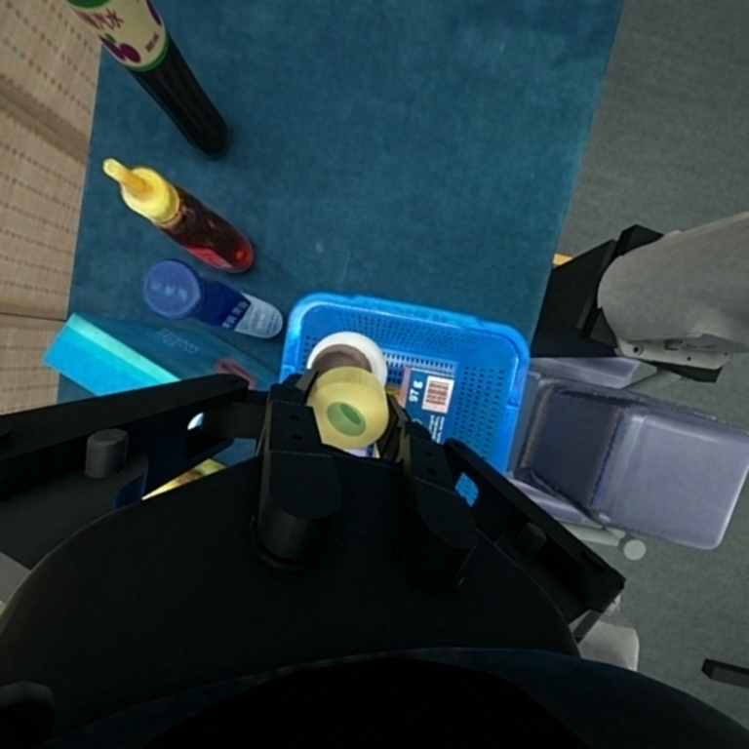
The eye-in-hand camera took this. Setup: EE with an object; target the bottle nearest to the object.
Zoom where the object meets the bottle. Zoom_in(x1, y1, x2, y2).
zoom_in(250, 310, 430, 490)
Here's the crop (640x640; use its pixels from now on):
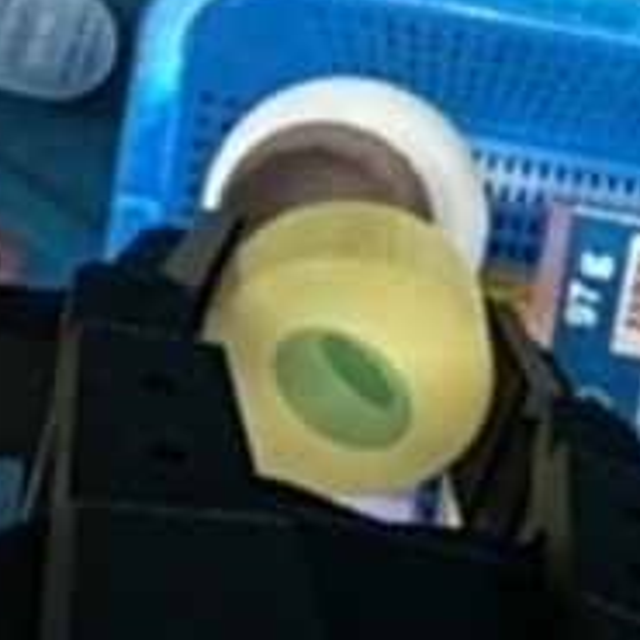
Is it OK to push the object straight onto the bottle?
Not yet. Swing the object's rear end 2° left and 23° up in the image, pivoting on its leading end. Shift the object 8.6 mm left and 10.7 mm up in the image. Then push it straight on.
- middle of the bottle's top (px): (311, 238)
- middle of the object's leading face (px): (352, 317)
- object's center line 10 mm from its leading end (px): (348, 355)
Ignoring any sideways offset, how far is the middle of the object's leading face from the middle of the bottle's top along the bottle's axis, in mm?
Hard to tell when looking along the axis: about 5 to 20 mm. A side view would settle it.
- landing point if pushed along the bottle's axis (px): (362, 301)
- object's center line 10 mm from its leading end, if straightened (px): (344, 329)
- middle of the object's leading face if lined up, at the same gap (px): (295, 246)
